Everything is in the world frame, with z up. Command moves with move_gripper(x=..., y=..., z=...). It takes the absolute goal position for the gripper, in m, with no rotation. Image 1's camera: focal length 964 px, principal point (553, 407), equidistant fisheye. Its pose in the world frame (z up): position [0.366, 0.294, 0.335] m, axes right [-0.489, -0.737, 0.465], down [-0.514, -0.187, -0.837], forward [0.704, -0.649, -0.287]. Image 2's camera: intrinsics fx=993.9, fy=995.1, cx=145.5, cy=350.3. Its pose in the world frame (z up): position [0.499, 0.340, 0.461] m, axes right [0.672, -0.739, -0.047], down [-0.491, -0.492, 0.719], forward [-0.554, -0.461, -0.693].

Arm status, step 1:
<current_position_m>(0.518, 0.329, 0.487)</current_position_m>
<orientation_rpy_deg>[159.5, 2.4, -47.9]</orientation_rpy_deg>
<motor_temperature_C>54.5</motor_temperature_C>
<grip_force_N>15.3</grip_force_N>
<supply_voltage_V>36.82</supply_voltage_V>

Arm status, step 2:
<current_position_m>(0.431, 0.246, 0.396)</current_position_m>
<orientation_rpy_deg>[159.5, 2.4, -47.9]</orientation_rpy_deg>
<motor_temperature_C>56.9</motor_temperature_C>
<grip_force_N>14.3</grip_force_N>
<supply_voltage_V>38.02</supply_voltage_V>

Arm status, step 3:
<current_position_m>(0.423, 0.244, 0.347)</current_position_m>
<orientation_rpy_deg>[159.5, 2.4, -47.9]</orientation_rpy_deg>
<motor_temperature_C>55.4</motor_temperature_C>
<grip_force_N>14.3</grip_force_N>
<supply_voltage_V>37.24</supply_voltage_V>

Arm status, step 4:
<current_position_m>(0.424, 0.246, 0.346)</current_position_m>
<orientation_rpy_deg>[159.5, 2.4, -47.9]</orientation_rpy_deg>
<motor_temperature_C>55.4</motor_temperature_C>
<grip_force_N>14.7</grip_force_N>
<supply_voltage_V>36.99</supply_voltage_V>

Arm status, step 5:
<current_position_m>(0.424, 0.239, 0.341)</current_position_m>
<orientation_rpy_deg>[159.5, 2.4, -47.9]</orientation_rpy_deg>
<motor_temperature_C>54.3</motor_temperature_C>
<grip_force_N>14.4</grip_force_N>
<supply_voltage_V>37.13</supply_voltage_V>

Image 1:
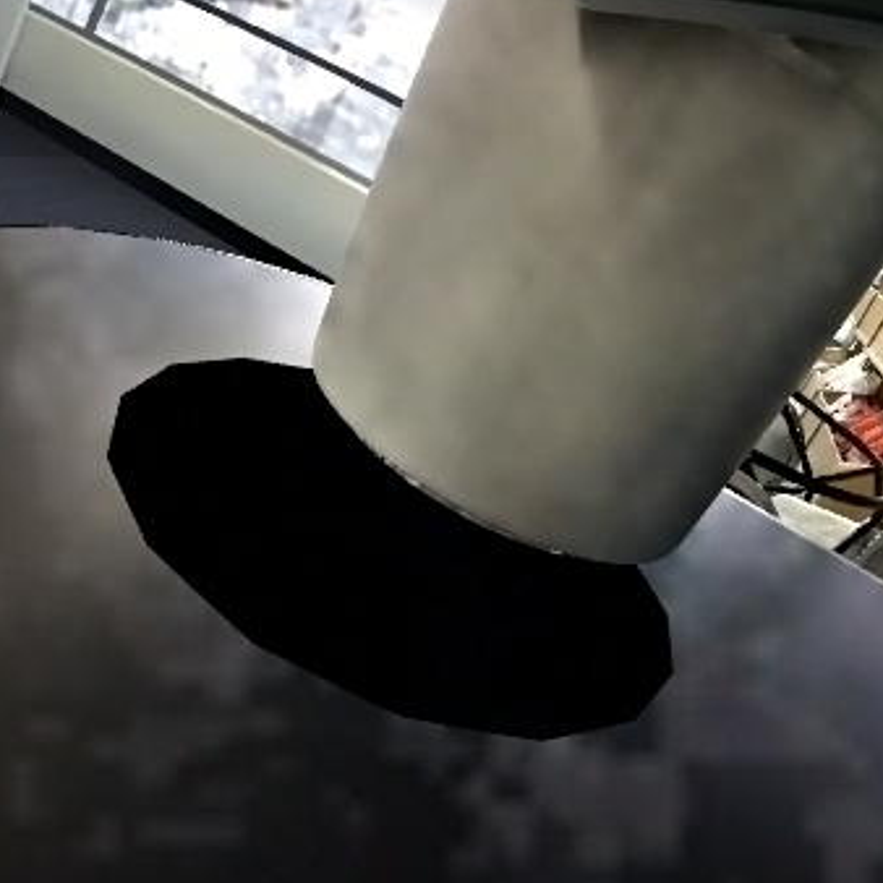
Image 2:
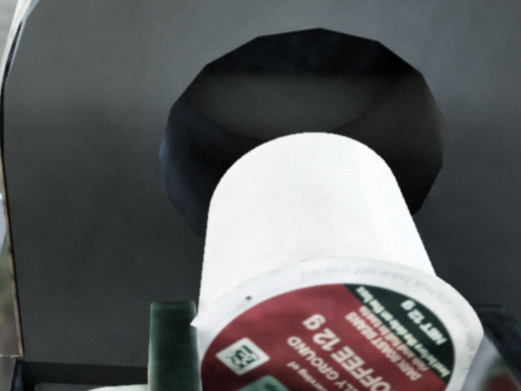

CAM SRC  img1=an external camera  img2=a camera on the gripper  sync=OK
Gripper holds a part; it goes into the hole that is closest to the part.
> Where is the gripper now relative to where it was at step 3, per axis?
(0.001, -0.005, -0.006)

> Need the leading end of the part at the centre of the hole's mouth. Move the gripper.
move_gripper(x=0.427, y=0.242, z=0.331)

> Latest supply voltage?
37.13 V

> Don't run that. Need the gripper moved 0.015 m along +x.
move_gripper(x=0.439, y=0.239, z=0.341)
